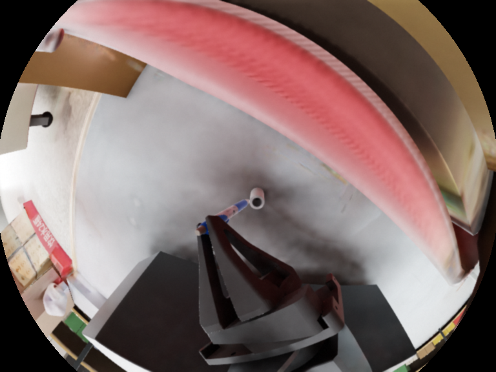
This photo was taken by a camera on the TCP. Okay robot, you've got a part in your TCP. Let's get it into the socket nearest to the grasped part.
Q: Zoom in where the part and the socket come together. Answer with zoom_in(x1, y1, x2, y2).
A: zoom_in(200, 160, 300, 260)
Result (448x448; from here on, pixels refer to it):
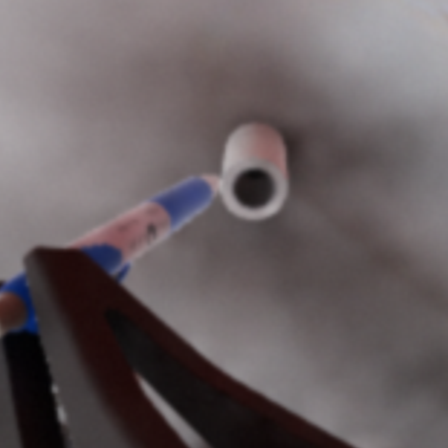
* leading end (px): (214, 182)
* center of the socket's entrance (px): (254, 188)
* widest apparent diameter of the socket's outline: 40 px
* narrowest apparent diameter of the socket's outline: 37 px
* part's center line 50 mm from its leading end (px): (165, 213)
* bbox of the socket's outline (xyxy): [234, 170, 273, 207]
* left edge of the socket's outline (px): (233, 186)
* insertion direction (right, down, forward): [0.06, -0.26, 0.96]
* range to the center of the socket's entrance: 25.0 cm
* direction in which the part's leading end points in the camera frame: [0.25, -0.08, 0.97]
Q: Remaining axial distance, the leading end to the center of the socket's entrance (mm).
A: Hard to tell at this size: probably 0 to 18 mm. A closer look would help.
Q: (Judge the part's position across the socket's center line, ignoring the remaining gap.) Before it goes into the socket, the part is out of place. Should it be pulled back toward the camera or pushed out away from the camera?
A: Pushed out
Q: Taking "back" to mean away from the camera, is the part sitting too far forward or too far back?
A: too far forward
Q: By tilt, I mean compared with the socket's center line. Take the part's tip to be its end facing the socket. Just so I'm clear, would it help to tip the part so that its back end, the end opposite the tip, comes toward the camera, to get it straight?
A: No
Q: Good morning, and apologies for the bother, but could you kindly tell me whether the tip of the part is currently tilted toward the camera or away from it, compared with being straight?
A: Away
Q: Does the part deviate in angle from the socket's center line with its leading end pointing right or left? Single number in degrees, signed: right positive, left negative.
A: 12
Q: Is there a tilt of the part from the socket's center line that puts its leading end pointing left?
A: no
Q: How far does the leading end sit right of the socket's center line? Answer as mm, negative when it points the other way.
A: -13
